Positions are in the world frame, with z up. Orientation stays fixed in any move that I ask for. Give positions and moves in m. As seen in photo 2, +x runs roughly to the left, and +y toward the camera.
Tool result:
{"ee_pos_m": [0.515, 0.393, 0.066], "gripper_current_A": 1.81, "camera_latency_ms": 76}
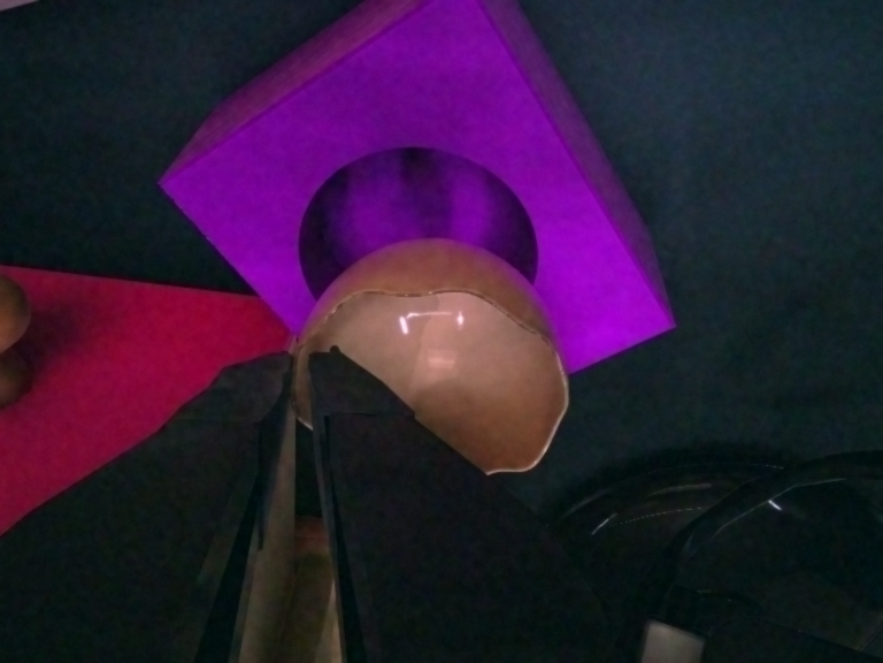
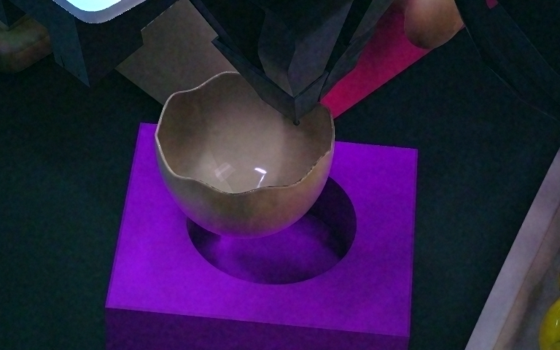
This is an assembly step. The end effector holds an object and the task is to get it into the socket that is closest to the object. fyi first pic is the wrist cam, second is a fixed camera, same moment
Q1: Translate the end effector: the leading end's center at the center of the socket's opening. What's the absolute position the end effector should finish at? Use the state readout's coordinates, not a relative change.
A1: [0.509, 0.391, 0.064]

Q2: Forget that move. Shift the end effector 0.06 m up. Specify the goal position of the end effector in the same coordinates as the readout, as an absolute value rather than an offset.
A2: [0.515, 0.393, 0.126]
